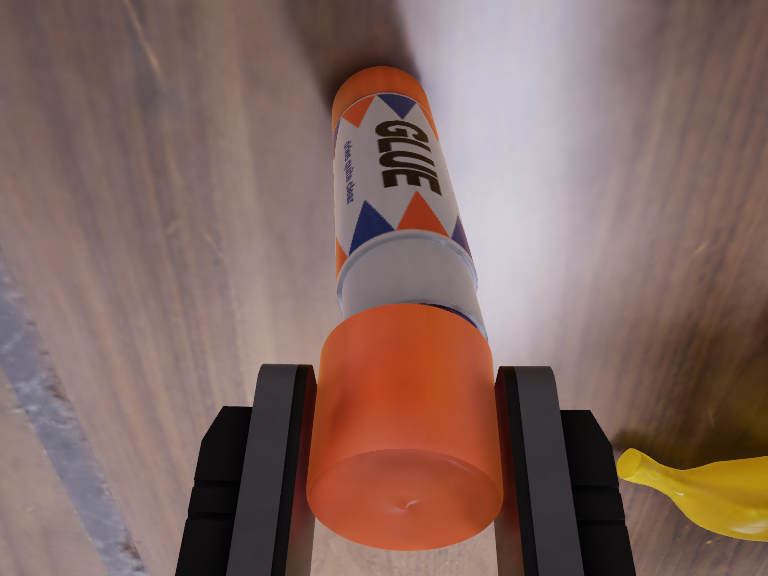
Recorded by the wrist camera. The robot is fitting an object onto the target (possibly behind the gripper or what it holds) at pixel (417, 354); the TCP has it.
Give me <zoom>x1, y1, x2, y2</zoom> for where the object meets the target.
<zoom>220, 90, 670, 540</zoom>
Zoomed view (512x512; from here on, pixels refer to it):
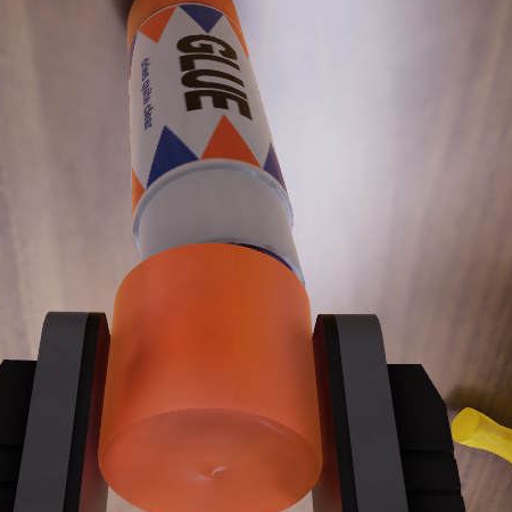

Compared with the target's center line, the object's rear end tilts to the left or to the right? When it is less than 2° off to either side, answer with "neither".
left

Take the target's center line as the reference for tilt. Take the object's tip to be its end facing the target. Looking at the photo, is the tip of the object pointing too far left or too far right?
It's pointing too far right.

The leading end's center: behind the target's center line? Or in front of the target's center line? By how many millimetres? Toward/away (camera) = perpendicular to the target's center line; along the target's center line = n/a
in front, 5.4 mm

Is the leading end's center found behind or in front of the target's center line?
in front

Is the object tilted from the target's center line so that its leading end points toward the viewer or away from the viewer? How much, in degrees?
toward, 3°

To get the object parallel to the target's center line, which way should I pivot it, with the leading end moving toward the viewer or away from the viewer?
away

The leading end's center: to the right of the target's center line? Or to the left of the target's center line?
left

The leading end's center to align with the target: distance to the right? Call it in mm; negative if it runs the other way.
2.0
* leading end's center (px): (211, 312)
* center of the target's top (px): (224, 301)
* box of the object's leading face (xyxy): [114, 242, 309, 372]
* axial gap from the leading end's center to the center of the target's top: 7.2 mm
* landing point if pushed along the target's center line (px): (207, 277)
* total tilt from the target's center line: 7°
